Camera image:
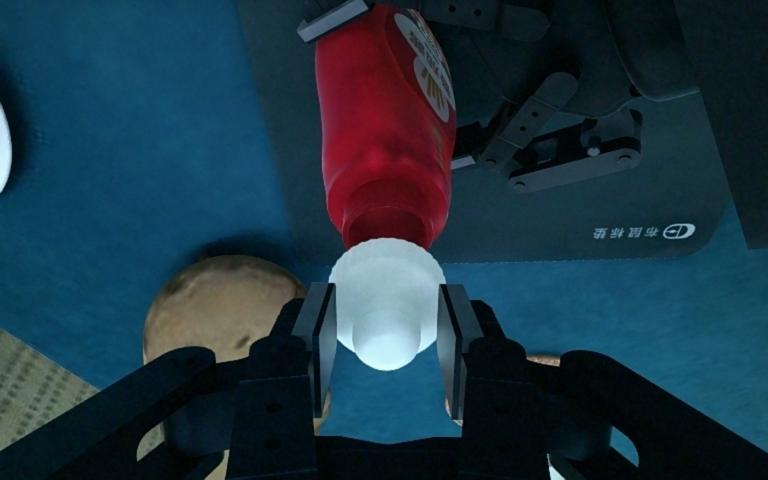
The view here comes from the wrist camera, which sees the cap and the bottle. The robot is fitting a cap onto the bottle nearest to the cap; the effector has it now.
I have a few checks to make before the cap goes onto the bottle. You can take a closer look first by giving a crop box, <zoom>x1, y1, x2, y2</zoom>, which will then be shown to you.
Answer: <zoom>230, 120, 550, 440</zoom>
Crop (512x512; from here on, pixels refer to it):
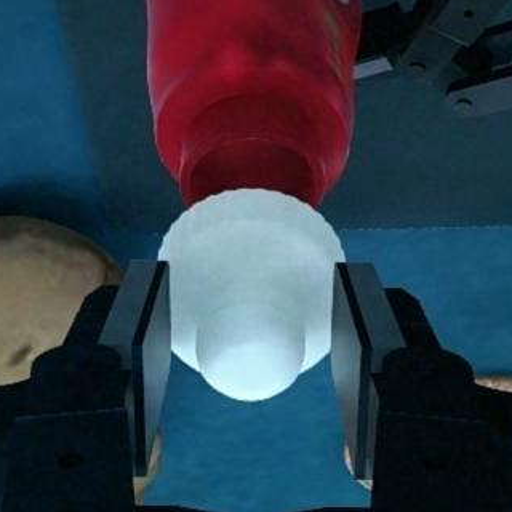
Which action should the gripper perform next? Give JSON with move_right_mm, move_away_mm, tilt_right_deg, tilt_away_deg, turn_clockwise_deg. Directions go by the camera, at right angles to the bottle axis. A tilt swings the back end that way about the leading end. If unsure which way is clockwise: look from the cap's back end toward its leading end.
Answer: {"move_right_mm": 0.1, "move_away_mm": -12.3, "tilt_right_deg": 0, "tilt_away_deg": 18, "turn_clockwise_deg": 0}
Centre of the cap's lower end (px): [251, 272]
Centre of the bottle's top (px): [252, 187]
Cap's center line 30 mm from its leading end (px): [250, 363]
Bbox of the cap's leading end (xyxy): [157, 187, 345, 348]
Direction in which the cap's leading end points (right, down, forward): [0.01, -0.44, 0.90]
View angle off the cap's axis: 32°
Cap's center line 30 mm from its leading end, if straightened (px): [250, 400]
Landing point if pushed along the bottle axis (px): [251, 228]
